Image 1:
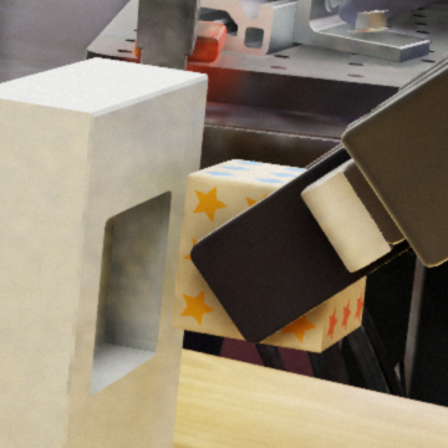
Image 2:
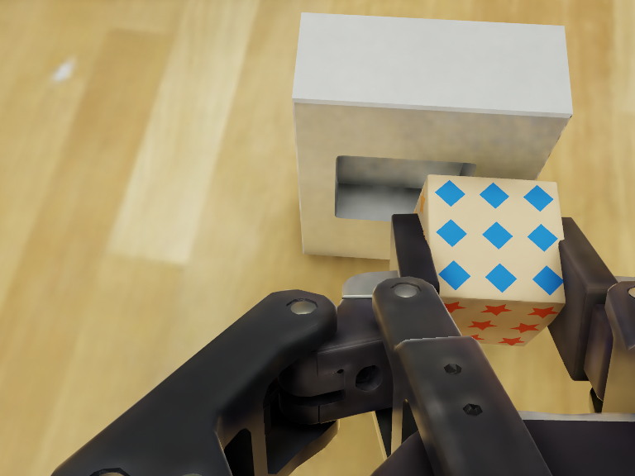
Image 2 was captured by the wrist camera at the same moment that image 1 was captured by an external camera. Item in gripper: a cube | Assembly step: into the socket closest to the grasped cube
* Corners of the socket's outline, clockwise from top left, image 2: (335, 154), (478, 163), (454, 225), (334, 218)
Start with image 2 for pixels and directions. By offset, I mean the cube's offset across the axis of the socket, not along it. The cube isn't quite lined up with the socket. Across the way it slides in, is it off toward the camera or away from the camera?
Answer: toward
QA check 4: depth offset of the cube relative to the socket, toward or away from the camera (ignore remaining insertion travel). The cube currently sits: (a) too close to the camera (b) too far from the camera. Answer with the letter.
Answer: a
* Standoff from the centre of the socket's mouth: 6 mm
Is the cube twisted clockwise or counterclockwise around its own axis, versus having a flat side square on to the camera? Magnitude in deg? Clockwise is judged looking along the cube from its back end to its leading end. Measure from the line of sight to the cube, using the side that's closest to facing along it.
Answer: Clockwise, 16°
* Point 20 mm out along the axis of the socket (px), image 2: (397, 263)
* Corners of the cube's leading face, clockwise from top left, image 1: (181, 172), (232, 157), (217, 303), (166, 328)
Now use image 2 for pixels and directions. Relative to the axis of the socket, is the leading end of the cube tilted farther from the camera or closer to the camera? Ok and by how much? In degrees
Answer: Farther, 1°
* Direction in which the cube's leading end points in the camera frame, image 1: [-0.95, -0.14, 0.28]
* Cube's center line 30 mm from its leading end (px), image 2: (480, 321)
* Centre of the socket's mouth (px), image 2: (399, 193)
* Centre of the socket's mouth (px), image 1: (132, 290)
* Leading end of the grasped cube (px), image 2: (476, 206)
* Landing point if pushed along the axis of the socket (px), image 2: (475, 183)
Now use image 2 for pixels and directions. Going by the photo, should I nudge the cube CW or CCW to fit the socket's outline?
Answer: Nudge it 3° CCW.
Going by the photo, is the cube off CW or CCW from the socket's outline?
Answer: It's off 3° CW.
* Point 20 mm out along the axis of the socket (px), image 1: (232, 308)
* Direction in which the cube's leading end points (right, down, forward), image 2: [0.07, -0.90, 0.44]
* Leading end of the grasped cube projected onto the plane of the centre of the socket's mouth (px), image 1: (170, 235)
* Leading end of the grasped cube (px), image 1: (200, 240)
